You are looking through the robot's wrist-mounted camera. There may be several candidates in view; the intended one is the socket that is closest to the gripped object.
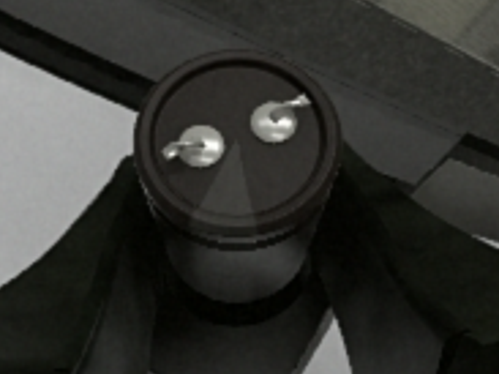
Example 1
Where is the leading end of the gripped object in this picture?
(237, 236)
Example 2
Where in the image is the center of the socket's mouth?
(237, 258)
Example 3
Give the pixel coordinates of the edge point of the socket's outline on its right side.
(310, 252)
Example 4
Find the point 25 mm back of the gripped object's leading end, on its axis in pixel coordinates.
(237, 194)
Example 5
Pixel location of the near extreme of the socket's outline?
(241, 326)
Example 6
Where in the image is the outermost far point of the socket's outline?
(233, 196)
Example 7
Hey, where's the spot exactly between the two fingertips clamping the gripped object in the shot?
(233, 179)
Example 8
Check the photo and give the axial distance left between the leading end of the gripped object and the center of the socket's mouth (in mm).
2.5
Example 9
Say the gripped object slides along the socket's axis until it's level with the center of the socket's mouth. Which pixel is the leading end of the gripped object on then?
(237, 241)
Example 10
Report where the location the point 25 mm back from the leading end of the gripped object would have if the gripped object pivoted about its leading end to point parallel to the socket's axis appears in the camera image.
(233, 174)
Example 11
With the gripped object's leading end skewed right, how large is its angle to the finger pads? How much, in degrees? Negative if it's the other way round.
0
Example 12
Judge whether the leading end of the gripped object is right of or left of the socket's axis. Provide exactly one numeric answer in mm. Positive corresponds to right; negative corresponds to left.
0.3
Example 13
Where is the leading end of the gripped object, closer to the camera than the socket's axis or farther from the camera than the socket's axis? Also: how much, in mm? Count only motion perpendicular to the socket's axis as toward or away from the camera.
4.0 mm farther
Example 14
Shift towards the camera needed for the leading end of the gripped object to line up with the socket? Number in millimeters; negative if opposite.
4.0
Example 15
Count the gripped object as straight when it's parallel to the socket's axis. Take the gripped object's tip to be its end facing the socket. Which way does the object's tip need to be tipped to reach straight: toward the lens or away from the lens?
Toward the lens, by 9°.
